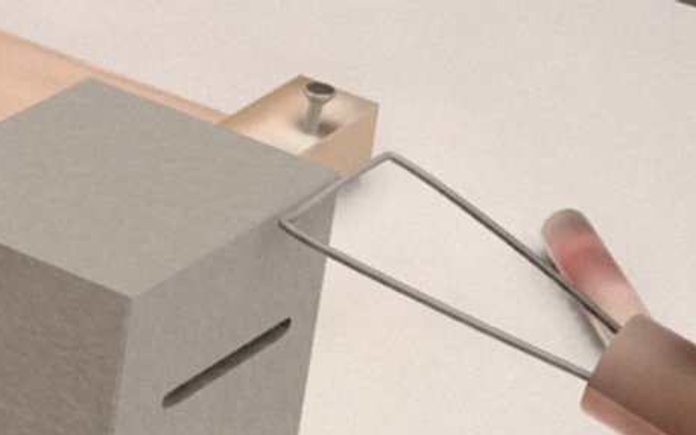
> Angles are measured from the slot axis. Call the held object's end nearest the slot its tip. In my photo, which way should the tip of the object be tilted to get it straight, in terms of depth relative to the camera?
Away from the camera
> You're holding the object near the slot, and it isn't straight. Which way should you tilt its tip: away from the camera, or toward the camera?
away
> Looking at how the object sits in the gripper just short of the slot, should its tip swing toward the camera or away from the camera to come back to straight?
Its tip should swing 8° away from the camera.
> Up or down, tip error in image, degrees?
Up 9°
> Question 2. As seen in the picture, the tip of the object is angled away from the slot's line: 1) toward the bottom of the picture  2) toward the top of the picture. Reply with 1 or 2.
2
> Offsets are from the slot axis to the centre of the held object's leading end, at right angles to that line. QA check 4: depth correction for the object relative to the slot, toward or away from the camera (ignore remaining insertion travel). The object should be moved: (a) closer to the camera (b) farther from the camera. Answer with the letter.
a
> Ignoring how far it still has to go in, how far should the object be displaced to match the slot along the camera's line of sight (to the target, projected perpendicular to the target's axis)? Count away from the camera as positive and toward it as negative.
-6.5 mm
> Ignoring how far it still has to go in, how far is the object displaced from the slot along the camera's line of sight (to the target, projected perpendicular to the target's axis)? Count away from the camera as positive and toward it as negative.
+6.5 mm
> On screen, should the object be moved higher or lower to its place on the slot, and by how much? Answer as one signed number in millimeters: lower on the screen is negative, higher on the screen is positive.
-31.0 mm
